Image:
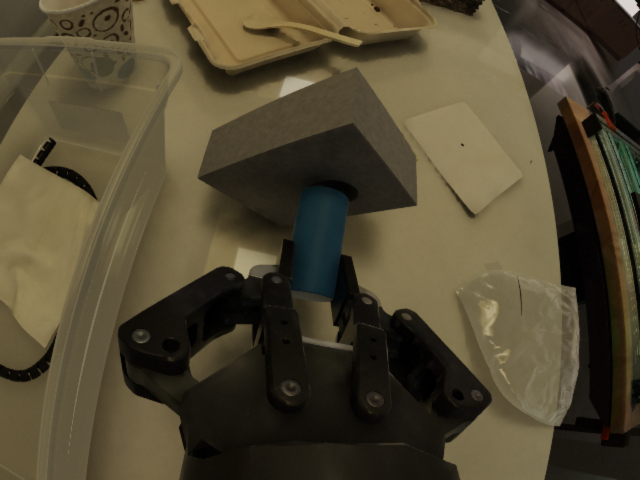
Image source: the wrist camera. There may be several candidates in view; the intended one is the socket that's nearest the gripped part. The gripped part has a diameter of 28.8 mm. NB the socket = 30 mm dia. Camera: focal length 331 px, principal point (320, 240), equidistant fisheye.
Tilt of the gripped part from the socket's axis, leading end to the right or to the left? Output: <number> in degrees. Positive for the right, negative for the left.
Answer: 3

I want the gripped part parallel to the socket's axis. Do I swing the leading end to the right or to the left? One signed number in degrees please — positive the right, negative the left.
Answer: -3

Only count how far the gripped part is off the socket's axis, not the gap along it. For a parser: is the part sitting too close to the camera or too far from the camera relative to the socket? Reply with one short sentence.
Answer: It is too close to the camera.

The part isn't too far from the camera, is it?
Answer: No, it isn't.

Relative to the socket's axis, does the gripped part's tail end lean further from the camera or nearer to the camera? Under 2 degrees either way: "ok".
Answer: ok

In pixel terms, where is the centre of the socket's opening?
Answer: (333, 192)

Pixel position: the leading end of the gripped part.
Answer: (324, 197)

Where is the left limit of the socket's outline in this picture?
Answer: (309, 189)

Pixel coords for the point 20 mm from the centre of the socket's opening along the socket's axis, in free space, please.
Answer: (330, 222)

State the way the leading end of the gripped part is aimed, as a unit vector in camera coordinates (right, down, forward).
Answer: [0.16, -0.93, 0.32]

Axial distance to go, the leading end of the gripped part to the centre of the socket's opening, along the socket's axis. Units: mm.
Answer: 6 mm

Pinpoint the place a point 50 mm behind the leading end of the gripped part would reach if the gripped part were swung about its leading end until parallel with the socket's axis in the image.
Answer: (315, 280)

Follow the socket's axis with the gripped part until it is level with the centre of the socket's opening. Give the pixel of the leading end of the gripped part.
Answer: (325, 188)
